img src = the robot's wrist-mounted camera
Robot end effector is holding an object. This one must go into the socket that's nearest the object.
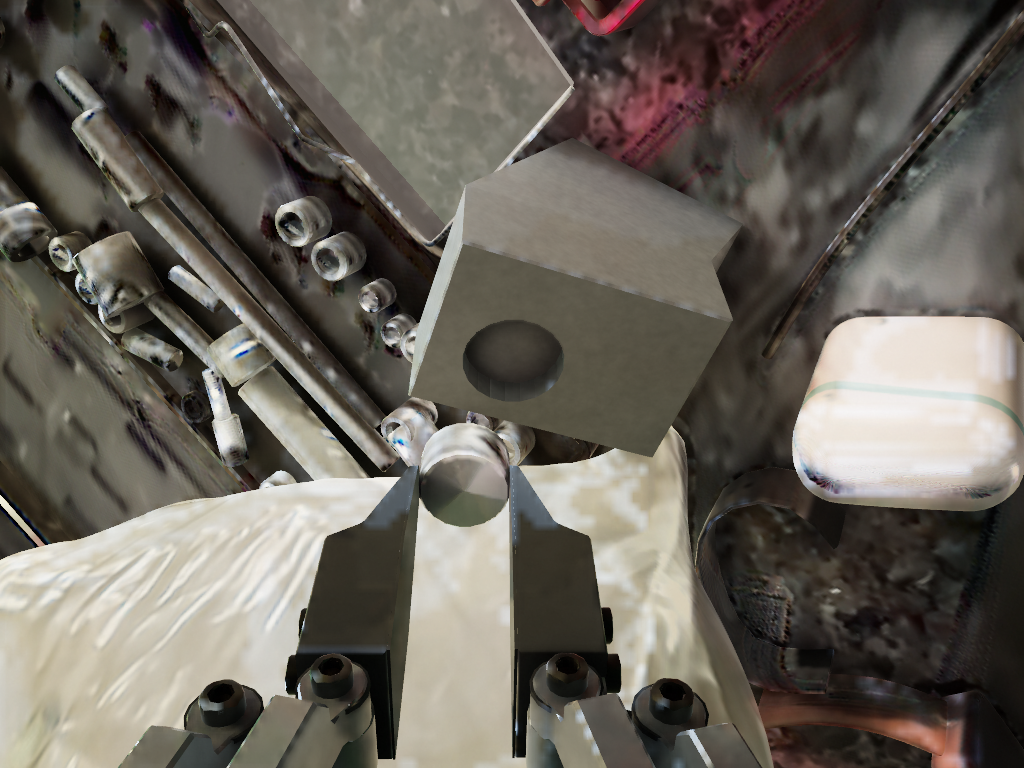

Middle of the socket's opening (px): (513, 362)
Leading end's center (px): (465, 459)
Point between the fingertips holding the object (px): (465, 479)
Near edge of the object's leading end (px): (465, 420)
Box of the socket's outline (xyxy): [462, 320, 564, 401]
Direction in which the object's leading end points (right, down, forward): [-0.02, -0.46, 0.89]
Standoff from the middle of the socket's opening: 24.1 mm
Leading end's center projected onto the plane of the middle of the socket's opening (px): (468, 388)
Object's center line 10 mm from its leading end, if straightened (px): (464, 493)
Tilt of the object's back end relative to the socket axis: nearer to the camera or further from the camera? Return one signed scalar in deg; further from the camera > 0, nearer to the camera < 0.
-11
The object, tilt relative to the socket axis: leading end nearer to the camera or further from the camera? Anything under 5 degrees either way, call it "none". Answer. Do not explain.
Further
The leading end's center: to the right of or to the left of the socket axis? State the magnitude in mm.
Left, 10.0 mm
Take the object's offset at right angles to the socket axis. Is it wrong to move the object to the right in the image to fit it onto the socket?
No
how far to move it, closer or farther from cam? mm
closer, 7.5 mm
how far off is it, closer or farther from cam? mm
farther, 7.5 mm
